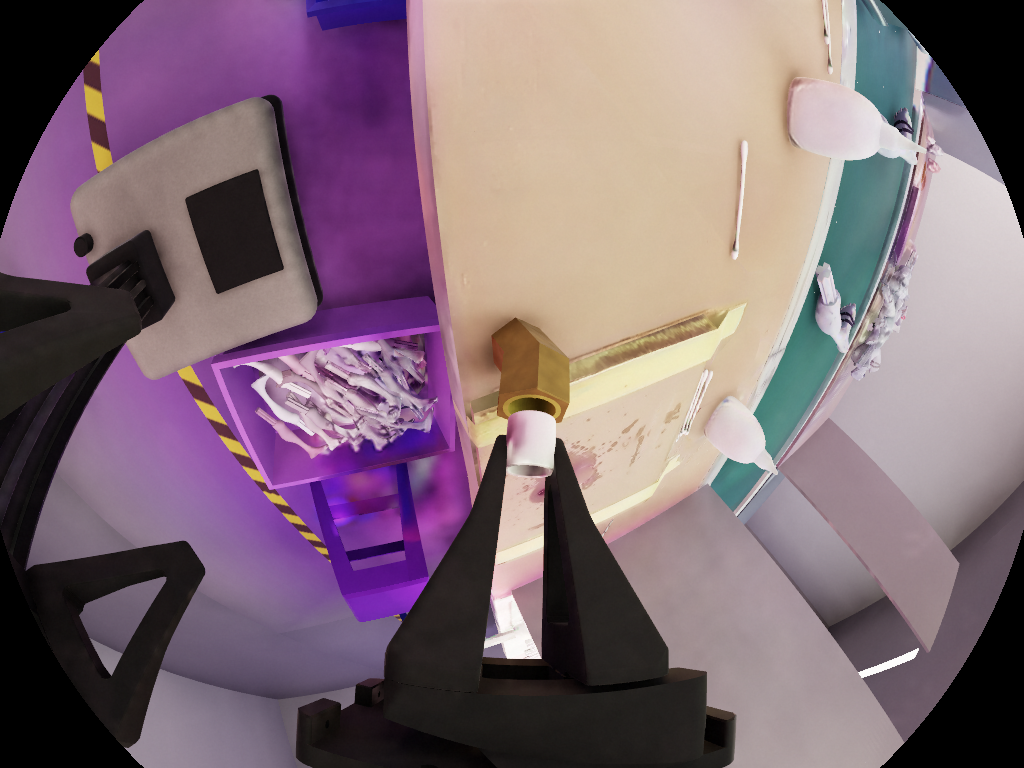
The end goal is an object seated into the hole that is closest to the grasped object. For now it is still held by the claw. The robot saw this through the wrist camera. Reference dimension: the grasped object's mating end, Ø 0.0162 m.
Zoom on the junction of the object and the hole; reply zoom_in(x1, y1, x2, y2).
zoom_in(450, 320, 640, 510)
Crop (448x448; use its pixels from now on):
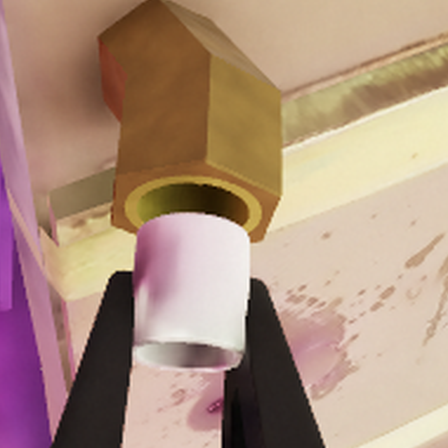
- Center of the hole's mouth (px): [192, 212]
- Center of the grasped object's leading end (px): [192, 236]
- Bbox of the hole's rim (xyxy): [136, 182, 249, 239]
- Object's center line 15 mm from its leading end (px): [187, 338]
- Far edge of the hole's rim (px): [191, 239]
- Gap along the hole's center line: 8.8 mm
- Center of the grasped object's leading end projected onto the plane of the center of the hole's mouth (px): [195, 183]
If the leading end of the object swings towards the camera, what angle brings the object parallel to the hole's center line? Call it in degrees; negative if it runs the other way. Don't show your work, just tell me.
-4
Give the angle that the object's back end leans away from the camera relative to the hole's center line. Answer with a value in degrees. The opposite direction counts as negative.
+4
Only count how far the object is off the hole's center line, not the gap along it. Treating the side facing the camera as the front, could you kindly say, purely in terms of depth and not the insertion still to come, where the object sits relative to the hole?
In front of it
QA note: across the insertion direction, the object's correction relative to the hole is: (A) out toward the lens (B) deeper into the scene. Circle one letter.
B
